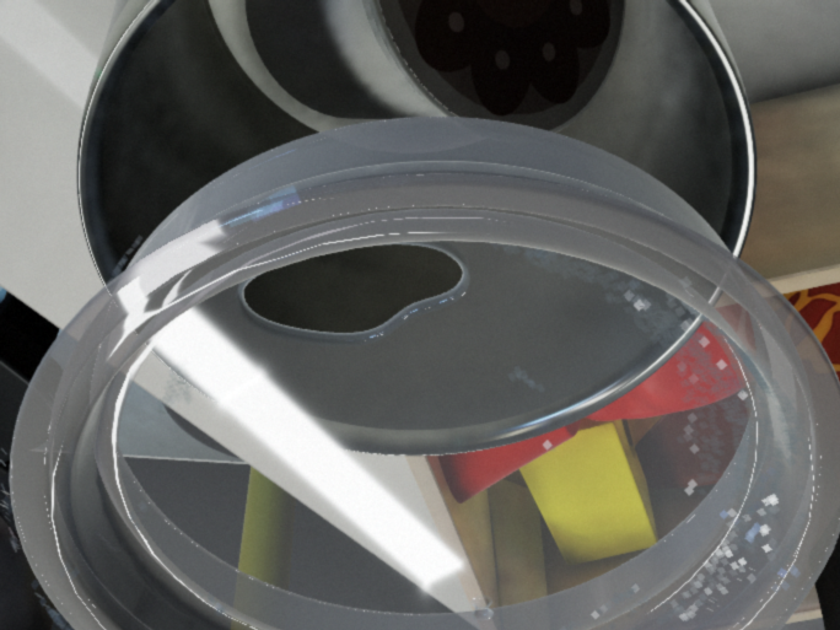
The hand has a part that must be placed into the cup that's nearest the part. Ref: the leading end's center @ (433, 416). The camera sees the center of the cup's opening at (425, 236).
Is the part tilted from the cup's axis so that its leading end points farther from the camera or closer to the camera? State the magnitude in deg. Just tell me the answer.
4 deg farther
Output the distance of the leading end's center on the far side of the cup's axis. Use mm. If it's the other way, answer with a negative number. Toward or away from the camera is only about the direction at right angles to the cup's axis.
9
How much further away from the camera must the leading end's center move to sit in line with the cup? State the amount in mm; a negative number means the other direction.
-9
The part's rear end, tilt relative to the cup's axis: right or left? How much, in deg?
1 deg left
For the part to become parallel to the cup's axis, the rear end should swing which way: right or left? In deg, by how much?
1 deg right
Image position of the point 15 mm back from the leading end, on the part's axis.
(436, 522)
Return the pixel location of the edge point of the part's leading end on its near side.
(415, 107)
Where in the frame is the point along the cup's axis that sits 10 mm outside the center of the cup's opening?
(428, 290)
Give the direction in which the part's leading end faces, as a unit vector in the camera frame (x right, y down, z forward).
[-0.05, -0.63, 0.77]
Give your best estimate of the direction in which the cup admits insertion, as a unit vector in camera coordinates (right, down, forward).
[-0.07, -0.68, 0.73]
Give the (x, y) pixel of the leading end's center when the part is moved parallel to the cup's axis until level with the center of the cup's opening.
(426, 296)
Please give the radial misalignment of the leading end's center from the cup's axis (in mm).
9
